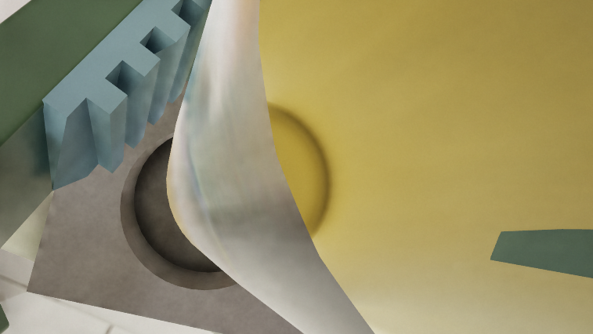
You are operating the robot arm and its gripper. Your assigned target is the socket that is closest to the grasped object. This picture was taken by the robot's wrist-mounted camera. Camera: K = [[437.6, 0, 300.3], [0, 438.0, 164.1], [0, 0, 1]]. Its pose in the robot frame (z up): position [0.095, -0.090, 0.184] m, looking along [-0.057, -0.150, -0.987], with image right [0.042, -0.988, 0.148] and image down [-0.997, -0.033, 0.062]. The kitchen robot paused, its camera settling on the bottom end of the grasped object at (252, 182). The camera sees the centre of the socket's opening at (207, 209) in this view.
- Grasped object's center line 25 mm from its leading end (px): (272, 177)
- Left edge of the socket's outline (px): (119, 211)
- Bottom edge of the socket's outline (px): (208, 290)
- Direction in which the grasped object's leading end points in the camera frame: [-0.33, 0.10, 0.94]
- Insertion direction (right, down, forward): [-0.15, -0.06, 0.99]

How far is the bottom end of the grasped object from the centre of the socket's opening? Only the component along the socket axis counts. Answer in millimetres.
Can't tell exactly from nearly end-on: roughly 2 to 19 mm. A side view would settle it.
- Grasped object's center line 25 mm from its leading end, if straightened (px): (255, 191)
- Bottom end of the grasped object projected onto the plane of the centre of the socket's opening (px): (251, 180)

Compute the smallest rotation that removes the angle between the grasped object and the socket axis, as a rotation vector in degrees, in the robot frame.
[-11, -10, 0]

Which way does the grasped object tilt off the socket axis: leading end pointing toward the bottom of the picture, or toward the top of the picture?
Down

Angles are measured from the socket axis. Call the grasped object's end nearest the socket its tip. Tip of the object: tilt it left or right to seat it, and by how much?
Right by 11°

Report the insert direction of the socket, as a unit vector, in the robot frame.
[0.00, 0.00, -1.00]

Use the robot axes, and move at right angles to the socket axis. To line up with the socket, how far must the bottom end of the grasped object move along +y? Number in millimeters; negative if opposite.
+16

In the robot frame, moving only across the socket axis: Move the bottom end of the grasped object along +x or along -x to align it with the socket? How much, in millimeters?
-x, 11 mm

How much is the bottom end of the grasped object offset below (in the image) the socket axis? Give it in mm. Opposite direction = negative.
-10

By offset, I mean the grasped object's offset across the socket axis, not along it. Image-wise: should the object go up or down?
Down

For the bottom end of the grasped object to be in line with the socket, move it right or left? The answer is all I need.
Left

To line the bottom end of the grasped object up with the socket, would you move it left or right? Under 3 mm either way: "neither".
Left
